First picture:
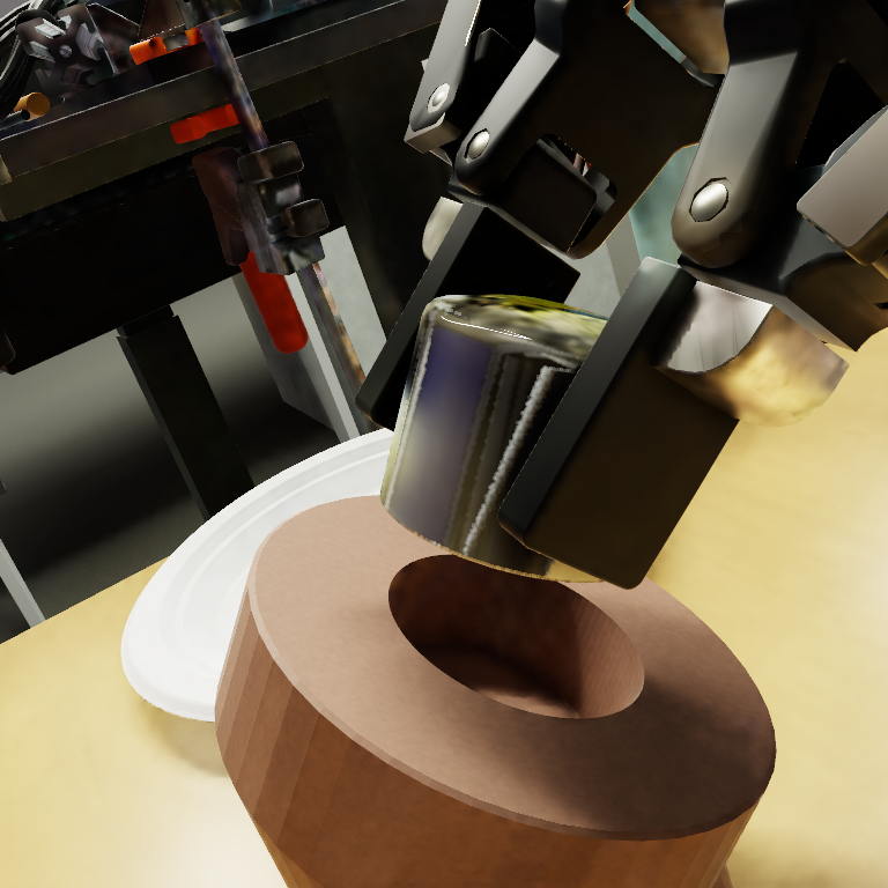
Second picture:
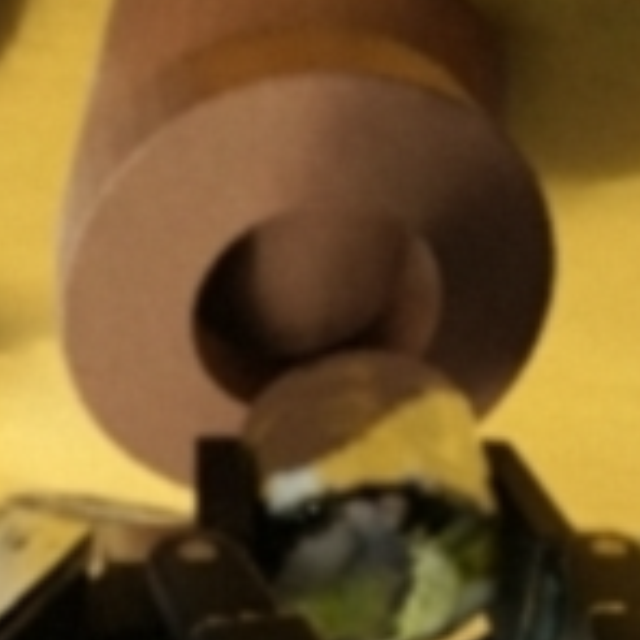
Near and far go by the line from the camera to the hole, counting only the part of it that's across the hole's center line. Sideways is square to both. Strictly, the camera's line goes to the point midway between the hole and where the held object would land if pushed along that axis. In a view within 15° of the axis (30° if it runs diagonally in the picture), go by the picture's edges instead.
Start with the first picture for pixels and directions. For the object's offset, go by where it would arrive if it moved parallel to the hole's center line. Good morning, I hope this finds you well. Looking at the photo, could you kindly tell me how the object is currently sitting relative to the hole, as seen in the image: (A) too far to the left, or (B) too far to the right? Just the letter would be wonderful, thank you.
A
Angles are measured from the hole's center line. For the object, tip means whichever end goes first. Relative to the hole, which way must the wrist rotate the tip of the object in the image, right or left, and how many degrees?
Left, 6 degrees
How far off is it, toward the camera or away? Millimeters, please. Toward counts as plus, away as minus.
+10 mm
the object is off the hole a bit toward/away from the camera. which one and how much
toward, 10 mm
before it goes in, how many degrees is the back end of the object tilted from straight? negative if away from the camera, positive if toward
-6°
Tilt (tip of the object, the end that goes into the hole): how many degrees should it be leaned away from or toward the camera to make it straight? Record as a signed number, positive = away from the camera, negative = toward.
6°
